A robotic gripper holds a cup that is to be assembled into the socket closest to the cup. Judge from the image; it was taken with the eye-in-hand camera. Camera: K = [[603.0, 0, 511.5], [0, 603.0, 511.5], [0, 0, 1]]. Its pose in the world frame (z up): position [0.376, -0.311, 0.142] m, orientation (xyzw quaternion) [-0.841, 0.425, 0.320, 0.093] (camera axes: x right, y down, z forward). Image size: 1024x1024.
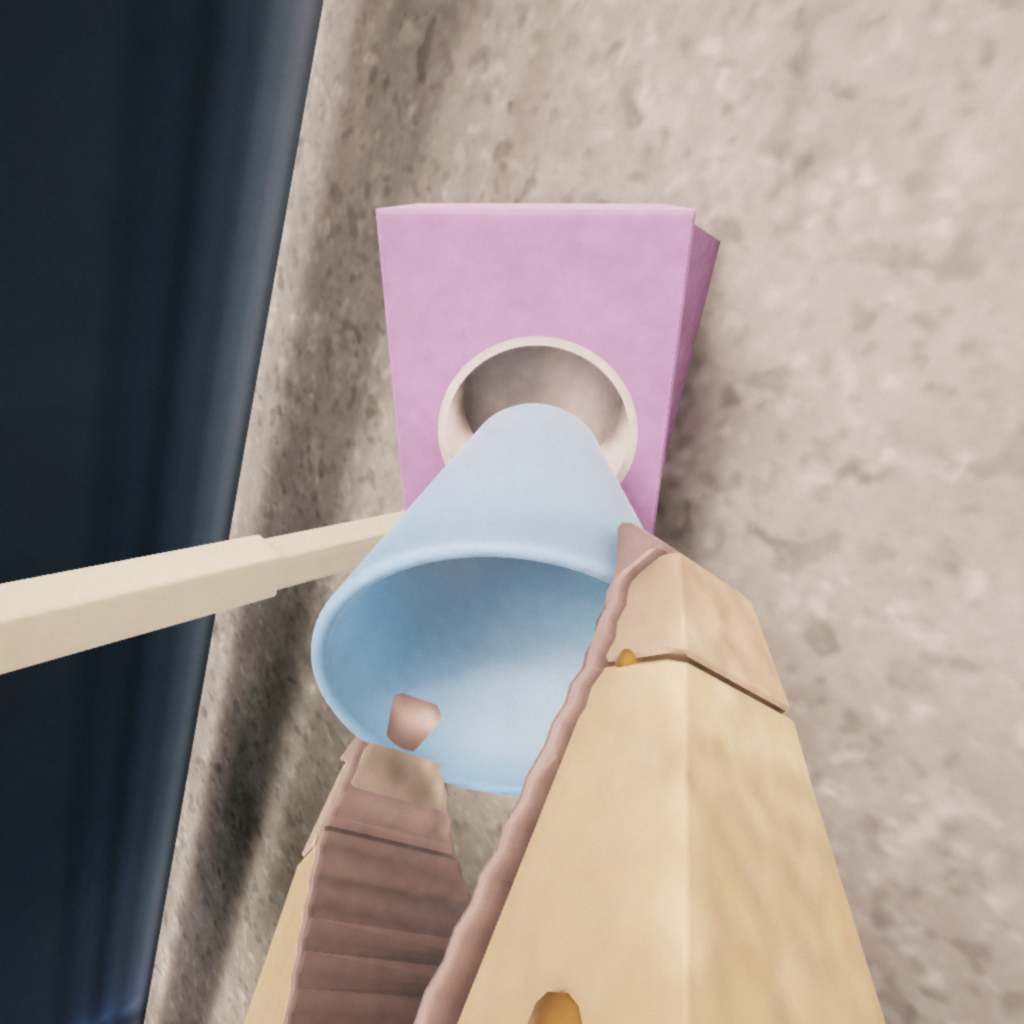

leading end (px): (535, 457)
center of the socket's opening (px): (536, 437)
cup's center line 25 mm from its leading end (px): (529, 503)
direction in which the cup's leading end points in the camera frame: [0.10, -0.61, 0.78]
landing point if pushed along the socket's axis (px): (536, 451)
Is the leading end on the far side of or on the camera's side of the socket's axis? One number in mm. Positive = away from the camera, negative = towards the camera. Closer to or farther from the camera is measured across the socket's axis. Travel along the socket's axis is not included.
5.1
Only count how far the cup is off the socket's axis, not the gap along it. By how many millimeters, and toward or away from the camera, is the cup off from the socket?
5.1 mm away from the camera.
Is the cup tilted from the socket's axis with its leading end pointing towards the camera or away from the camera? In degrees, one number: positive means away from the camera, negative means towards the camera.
-9
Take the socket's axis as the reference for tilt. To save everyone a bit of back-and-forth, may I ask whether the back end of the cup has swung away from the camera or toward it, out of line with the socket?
Away
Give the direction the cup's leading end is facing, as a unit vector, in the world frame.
[0.16, 0.65, -0.74]
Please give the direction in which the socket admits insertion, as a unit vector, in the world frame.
[0.00, 0.62, -0.78]
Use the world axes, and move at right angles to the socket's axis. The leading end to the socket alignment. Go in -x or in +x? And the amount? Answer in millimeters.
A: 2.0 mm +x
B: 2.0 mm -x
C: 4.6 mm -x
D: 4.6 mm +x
D
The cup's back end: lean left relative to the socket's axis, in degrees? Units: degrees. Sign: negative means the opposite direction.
1
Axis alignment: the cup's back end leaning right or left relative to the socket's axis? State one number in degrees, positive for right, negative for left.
-1
